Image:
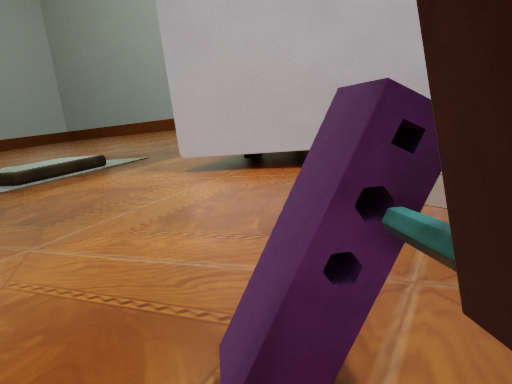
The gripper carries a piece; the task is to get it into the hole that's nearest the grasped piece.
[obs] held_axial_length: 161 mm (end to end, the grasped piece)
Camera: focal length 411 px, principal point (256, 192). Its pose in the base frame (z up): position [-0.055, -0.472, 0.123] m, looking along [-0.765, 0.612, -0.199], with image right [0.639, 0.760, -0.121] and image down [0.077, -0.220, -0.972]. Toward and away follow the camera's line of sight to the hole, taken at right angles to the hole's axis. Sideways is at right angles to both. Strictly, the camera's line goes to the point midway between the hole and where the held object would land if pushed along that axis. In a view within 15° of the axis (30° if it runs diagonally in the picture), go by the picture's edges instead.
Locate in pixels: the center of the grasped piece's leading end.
(395, 219)

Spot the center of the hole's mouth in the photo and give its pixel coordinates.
(374, 204)

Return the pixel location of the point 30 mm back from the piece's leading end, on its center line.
(442, 241)

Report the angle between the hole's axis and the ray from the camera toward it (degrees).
26 deg

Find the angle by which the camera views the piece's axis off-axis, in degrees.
22 deg

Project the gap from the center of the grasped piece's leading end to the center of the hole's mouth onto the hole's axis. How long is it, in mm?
11.7 mm

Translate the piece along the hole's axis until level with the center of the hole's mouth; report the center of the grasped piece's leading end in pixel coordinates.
(380, 210)

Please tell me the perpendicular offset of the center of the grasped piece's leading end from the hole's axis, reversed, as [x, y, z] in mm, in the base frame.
[-0.9, -1.4, 2.4]

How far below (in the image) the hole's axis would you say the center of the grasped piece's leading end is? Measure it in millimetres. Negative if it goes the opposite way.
1.0

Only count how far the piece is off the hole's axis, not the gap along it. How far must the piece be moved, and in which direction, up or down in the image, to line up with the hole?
1.0 mm up

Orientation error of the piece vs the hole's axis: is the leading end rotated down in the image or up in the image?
Down

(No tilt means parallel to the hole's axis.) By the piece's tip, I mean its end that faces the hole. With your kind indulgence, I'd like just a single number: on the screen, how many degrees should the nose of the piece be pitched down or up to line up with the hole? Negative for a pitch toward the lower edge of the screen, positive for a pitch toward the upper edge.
+2°

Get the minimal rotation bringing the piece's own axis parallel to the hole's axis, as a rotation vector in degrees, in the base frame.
[3, 5, 5]

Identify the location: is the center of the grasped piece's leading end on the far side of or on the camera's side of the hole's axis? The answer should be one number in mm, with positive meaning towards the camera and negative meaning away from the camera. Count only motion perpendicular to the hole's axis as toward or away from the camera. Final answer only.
-2.8

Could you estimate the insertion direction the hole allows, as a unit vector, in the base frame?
[-0.83, 0.56, 0.00]

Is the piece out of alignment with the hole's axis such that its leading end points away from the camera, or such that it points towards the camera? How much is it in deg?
Away, 7 deg

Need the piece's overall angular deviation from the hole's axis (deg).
8 deg

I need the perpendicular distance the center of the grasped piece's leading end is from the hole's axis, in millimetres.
2.9 mm
